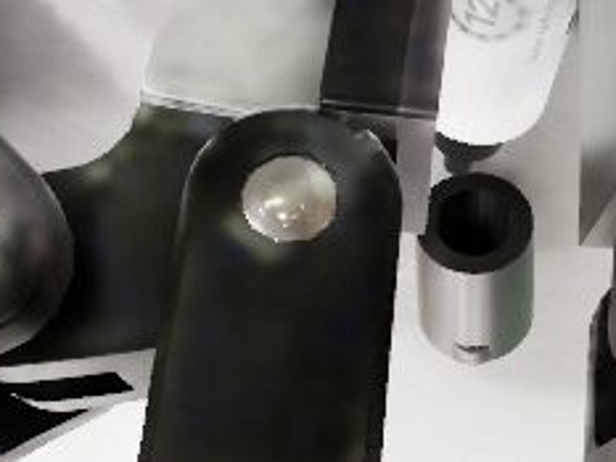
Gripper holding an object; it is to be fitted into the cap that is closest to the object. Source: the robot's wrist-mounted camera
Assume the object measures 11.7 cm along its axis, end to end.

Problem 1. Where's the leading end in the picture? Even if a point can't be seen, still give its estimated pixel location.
(456,169)
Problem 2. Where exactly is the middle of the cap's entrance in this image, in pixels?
(474,222)
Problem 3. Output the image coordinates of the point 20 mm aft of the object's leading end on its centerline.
(477,88)
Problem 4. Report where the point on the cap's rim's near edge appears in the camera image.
(475,256)
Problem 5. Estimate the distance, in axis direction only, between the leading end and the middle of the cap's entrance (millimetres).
10.3
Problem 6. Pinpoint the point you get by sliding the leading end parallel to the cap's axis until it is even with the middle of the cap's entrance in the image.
(458,207)
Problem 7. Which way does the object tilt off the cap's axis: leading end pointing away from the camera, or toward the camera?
away
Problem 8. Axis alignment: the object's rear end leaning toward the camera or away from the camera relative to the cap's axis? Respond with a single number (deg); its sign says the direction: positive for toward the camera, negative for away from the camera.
+3
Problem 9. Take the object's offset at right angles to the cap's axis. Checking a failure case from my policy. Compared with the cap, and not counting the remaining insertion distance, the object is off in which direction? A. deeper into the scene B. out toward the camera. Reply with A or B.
A
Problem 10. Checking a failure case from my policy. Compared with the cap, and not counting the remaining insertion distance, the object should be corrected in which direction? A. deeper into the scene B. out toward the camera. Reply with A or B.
B
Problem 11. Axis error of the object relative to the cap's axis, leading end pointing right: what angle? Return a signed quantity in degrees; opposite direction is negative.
-8
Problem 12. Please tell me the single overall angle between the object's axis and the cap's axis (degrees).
8
